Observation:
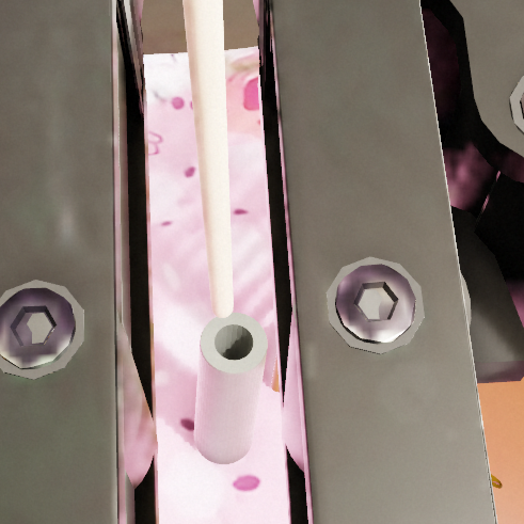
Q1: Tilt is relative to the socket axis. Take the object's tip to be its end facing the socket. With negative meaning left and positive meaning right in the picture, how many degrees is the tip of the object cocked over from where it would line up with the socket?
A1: 4.4°

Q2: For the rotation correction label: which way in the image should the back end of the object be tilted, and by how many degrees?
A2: Right, 4.4°

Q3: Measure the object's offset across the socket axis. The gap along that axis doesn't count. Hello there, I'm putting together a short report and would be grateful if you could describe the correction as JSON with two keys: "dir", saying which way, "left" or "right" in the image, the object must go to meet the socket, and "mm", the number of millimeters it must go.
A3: {"dir": "right", "mm": 3.1}

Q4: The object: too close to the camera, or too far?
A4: Too close

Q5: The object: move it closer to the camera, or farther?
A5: Farther
